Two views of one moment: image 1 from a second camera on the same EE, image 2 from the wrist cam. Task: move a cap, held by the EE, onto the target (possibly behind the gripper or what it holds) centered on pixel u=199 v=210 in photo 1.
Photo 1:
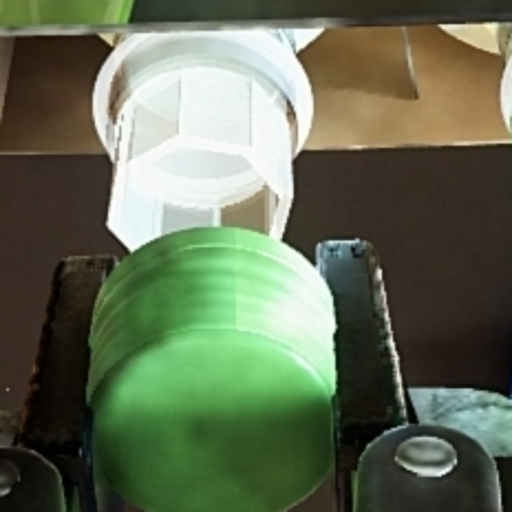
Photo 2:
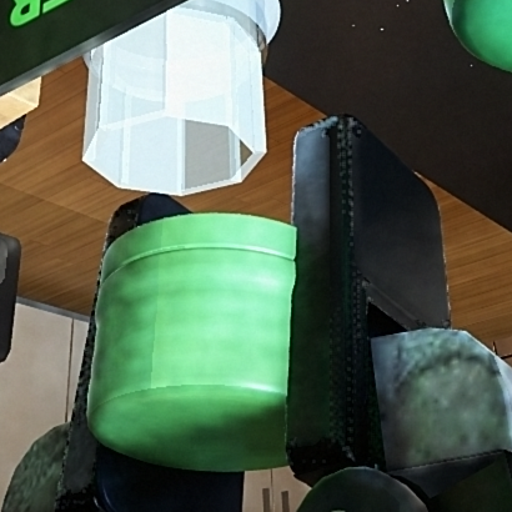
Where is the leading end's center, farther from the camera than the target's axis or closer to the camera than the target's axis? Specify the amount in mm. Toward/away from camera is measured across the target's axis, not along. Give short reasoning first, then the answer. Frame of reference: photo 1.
Photo 1: leading end at (214, 328), target at (199, 210)
Photo 2: leading end at (221, 271), target at (173, 155)
Let g be the gap along the axis, d the offset away from photo 1's camera, and s the offset to the right in photo 1
s ≈ 2.0 mm
In photo 1 it looks 12.4 mm out along the axis: 0.62 g + 0.78 d - 0.01 s = 12.4
In photo 2 it looks 12.6 mm out along the axis: 0.88 g + 0.37 d - 0.28 s = 12.6
Solving: g = 12.4 mm, d = 6.1 mm
Answer: 6.1 mm farther
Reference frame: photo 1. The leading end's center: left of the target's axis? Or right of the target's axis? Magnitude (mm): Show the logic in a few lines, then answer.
Leading end at (214, 328), target at (199, 210)
Gap along the axis ≈ 12.2 mm
Pushed straight on, it lands at (216, 254)
Its miss has a component of 17.9 px right
Scale that way ≈ 9.0 px/mm
Offset = 17.9 / 9.0 = 2.0 mm
Answer: 2.0 mm right
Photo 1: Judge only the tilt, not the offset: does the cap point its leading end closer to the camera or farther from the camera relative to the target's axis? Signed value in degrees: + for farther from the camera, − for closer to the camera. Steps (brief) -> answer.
Leading end at (214, 328)
10 mm back along its center line: (214, 388)
If it were straight, that would be at (213, 396)
The difference has a component of 7.9 px closer to the camera
At about 7.08 px/mm, that's 7.9 / 7.08 = 1.1 mm
Its rear end leans asin(1.1 / 10) = 6° that way, so its leading end points farther from the camera
Answer: 6
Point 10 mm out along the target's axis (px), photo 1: (197, 269)
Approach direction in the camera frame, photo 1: [0.02, -0.61, 0.79]
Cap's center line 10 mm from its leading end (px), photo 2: (218, 362)
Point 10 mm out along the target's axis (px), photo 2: (173, 239)
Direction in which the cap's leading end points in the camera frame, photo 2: [0.02, -0.75, 0.66]
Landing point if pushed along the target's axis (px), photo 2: (219, 170)
